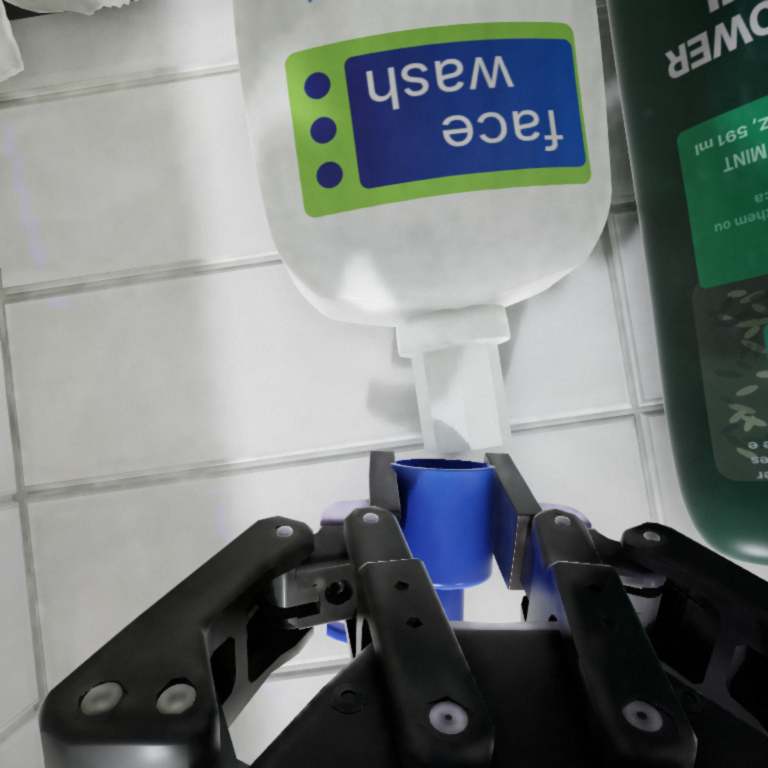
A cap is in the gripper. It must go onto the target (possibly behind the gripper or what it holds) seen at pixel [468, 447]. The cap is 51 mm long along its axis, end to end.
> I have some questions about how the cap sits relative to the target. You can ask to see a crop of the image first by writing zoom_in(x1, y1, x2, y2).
zoom_in(340, 420, 600, 680)
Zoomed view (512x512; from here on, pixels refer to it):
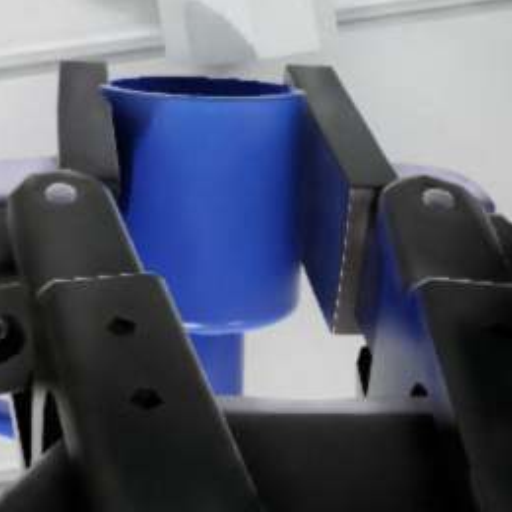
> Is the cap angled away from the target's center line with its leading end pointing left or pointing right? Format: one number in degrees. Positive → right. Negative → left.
10
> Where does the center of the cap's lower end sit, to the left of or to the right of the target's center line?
left
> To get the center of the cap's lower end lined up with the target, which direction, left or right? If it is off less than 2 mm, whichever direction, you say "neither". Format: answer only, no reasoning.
right
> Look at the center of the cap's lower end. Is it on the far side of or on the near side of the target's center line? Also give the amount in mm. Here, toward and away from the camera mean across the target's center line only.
Can't tell exactly from this view: somewhere between 15.0 mm to the near side and 1.0 mm to the far side. I'd look again from closer, or from another side.
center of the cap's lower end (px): [200, 85]
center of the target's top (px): [252, 53]
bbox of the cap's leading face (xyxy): [96, 75, 305, 98]
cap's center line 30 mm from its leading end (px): [196, 295]
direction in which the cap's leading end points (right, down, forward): [0.02, -1.00, 0.03]
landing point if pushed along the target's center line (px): [197, 63]
